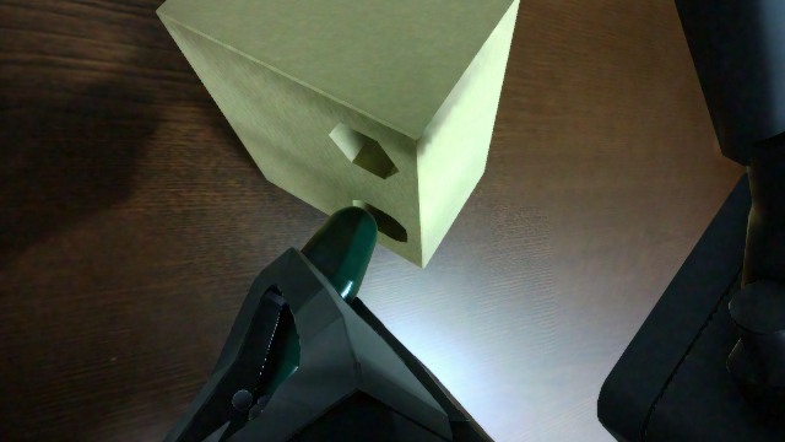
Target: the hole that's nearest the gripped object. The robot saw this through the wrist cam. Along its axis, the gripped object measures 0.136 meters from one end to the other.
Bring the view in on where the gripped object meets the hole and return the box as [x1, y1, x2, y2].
[100, 42, 500, 442]
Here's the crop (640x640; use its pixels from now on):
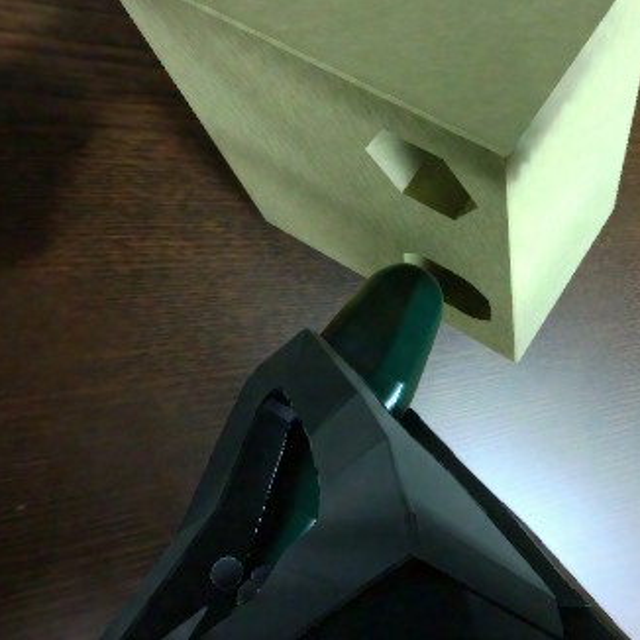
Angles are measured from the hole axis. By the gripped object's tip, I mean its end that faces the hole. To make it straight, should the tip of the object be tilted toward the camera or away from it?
The tip should be tilted 5° toward the camera.
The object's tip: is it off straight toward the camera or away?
Away, by 5°.
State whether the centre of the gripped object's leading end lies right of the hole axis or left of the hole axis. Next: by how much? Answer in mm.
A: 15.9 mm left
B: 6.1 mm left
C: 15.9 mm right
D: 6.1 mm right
B
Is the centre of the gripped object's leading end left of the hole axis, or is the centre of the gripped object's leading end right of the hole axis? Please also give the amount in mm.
Left, 6.1 mm
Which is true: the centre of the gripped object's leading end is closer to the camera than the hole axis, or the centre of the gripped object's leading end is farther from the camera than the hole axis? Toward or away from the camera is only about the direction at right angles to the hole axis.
Closer
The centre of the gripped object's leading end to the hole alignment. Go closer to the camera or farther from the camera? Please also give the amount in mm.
Farther, 8.2 mm
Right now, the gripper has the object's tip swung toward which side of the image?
Left
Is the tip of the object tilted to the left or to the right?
The tip is tilted to the left.
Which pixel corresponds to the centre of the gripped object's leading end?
[420, 271]
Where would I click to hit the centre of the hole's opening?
[447, 287]
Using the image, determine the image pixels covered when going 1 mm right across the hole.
4.9
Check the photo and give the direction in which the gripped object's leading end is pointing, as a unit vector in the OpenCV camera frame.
[0.44, -0.82, 0.37]
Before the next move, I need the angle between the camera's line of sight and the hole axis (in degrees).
73°
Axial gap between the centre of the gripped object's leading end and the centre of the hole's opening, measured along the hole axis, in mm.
2.9 mm
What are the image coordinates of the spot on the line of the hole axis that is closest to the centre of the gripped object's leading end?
[440, 299]
